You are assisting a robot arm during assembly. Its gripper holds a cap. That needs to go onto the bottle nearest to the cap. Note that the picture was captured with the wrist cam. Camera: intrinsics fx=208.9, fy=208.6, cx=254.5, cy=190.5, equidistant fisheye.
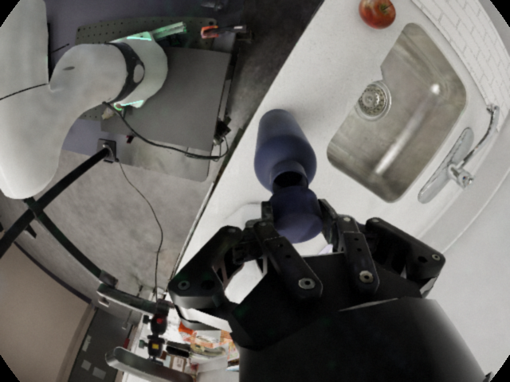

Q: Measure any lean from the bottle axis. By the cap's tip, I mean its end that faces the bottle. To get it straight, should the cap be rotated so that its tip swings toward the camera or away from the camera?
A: Away from the camera
